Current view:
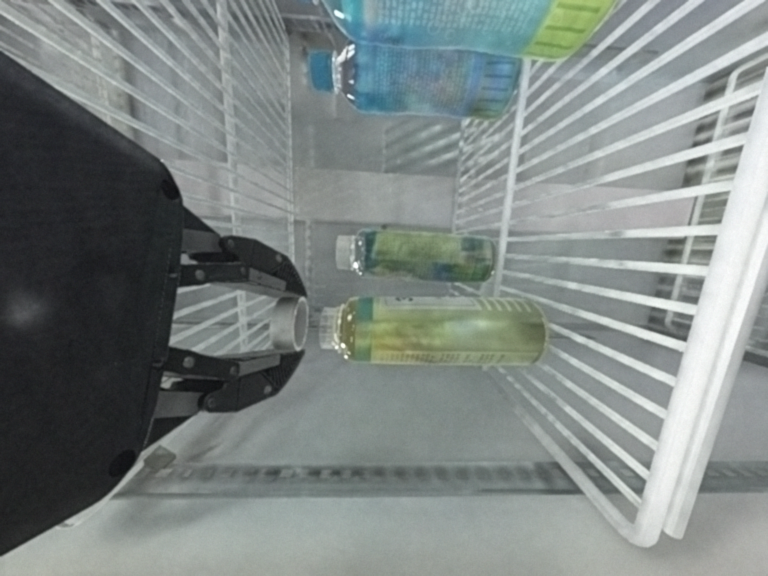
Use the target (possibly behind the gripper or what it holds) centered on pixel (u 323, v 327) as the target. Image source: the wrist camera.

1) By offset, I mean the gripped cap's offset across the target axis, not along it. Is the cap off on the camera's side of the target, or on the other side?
the camera's side
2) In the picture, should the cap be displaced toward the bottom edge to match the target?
Yes
